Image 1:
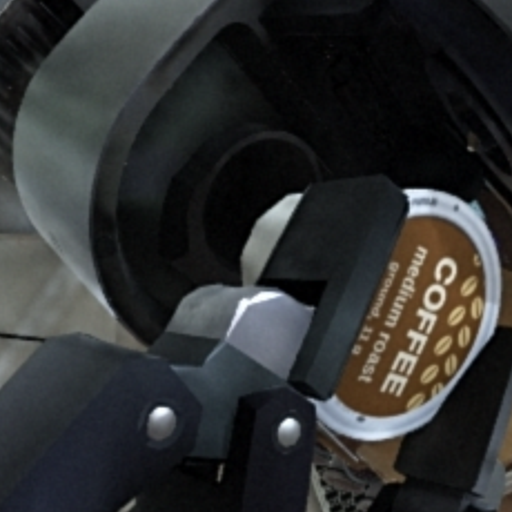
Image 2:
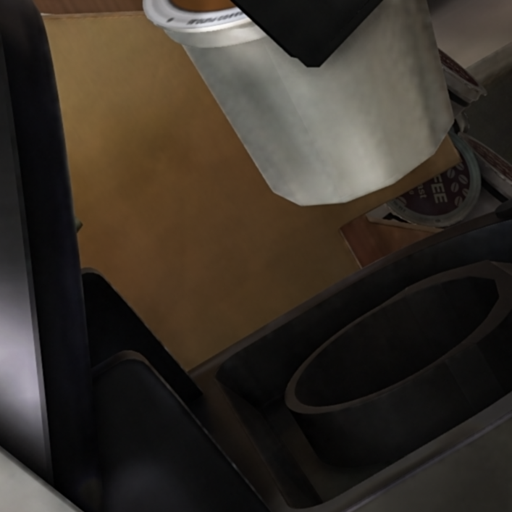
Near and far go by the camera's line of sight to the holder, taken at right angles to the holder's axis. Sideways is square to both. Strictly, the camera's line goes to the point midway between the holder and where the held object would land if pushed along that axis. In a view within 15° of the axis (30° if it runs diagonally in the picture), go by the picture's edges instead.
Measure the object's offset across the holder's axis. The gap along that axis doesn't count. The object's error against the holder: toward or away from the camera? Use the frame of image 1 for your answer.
Toward
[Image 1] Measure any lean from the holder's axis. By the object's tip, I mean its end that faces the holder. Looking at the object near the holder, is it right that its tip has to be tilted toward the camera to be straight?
Yes
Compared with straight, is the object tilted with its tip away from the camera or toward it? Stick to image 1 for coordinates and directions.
It's tilted with its tip away from the camera.
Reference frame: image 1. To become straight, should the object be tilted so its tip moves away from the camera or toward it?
It should be tilted so its tip moves toward the camera.
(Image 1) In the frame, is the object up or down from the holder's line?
It's down from the line in the frame.
